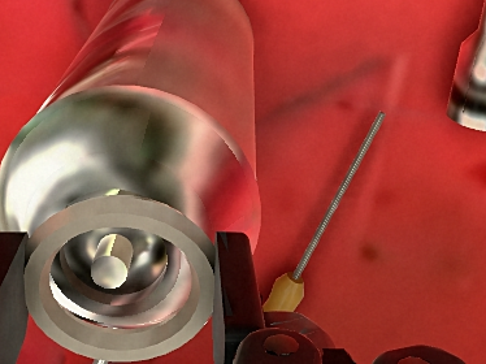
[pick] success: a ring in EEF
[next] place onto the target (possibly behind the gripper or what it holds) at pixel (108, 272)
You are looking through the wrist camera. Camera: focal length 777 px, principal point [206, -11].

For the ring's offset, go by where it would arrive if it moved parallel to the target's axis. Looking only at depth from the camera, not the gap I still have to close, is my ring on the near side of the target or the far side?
It's on the near side.
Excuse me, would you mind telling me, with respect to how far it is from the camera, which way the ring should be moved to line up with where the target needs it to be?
Farther from the camera
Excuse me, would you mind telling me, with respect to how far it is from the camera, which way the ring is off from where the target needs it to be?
Too near the camera
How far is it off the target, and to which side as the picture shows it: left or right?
2.6 mm to the right
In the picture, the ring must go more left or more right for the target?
More left
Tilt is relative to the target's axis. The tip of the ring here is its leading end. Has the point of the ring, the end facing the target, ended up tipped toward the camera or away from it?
Toward the camera
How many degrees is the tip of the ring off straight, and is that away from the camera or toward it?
9°, toward the camera
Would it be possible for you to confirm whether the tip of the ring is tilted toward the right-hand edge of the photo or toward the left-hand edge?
It is tilted toward the left-hand edge.
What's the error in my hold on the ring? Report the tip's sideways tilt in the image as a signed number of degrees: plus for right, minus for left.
-6°
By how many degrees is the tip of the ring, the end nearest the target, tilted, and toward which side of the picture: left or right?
6° to the left
